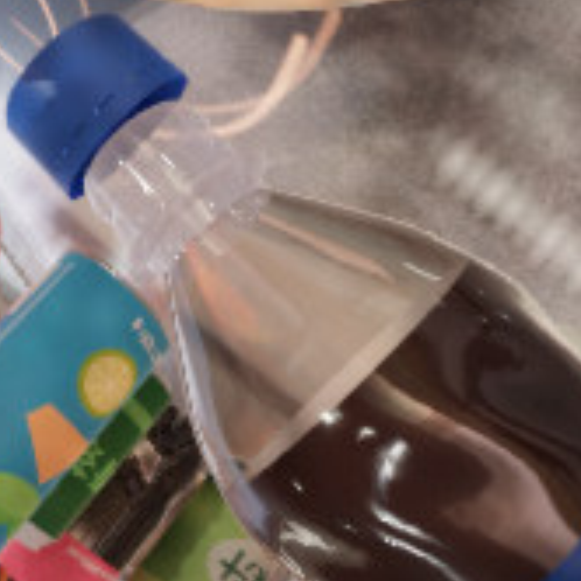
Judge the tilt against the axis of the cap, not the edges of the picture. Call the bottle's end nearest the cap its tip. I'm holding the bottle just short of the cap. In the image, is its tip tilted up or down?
Up

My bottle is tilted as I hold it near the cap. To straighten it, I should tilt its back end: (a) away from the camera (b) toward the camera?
a

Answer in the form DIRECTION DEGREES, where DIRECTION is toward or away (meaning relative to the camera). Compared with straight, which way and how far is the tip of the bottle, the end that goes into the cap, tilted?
away 14

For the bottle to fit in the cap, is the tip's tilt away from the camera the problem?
Yes
